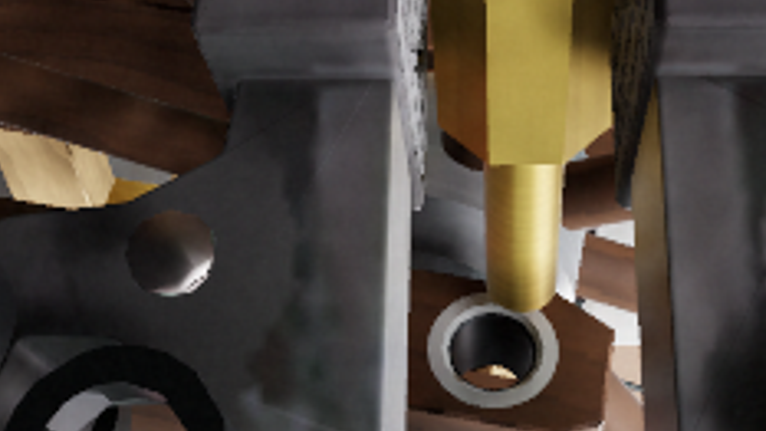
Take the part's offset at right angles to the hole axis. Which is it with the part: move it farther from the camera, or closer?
Move it closer to the camera, 5 mm.
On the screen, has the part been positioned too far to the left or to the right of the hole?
It has been positioned too far to the right.
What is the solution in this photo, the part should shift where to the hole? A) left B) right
A
